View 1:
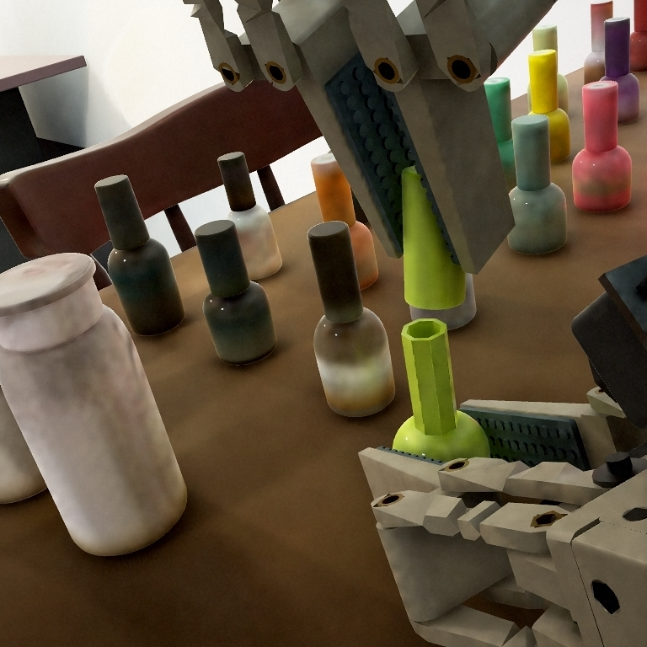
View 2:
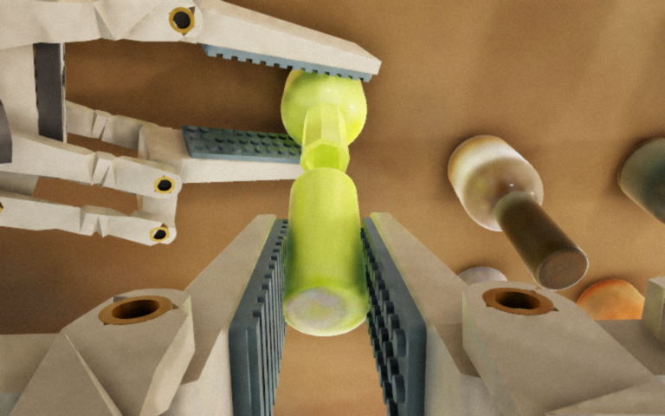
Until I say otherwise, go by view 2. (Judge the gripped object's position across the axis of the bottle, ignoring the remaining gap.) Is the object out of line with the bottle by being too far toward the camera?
No

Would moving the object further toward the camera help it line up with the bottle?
Yes

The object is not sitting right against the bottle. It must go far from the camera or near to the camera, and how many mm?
Near to the camera, by 5.8 mm.

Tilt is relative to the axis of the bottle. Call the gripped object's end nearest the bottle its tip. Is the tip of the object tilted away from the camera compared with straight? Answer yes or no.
no
